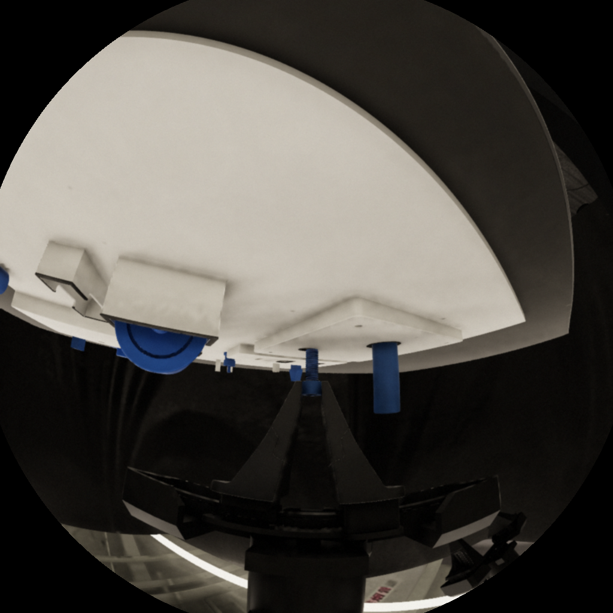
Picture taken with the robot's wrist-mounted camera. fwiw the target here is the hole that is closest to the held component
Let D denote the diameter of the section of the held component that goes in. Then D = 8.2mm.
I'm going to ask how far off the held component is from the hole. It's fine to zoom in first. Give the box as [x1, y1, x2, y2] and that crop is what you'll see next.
[250, 320, 350, 420]
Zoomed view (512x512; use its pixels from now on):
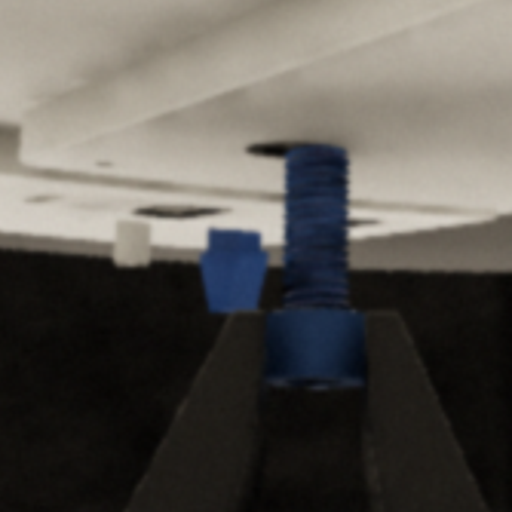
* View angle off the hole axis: 81 degrees

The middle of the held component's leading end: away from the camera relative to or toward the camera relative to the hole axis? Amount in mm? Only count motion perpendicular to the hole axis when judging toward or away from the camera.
Unclear from this view: somewhere between 13.0 mm toward and 2.0 mm toward. I'd look again from closer, or from another side.
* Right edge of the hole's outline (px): (329, 151)

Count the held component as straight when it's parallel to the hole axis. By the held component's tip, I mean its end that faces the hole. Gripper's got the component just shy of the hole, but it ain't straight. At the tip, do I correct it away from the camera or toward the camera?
Toward

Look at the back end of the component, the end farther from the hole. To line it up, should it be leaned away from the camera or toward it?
Away
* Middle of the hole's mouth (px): (294, 150)
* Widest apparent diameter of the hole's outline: 68 px
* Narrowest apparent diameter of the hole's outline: 11 px
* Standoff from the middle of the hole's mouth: 1.2 mm
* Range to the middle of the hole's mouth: 15.0 cm
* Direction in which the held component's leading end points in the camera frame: [0.01, -0.88, 0.47]
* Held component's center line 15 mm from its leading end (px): (317, 272)
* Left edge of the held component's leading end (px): (284, 154)
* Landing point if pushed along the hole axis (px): (317, 144)
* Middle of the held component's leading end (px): (317, 154)
